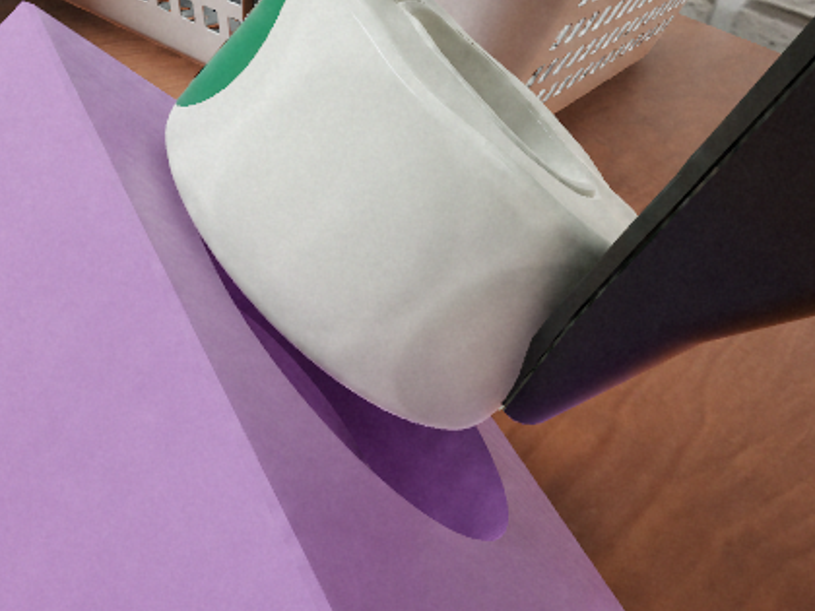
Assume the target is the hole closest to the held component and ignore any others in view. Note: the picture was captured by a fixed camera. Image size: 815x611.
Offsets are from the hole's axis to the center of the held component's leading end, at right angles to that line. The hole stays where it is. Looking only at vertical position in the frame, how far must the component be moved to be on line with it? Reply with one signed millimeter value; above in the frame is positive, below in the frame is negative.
-10 mm
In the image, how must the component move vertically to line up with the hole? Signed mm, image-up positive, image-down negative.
-10 mm
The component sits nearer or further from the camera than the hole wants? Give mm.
Further, 3 mm.
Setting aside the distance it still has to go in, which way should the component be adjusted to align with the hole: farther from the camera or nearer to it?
Nearer
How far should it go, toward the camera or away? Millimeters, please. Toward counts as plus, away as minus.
+3 mm
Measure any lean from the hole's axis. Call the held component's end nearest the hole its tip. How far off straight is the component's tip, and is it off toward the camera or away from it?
9°, away from the camera
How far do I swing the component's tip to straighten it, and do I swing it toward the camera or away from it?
9°, toward the camera
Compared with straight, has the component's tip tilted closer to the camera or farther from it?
Farther from the camera.
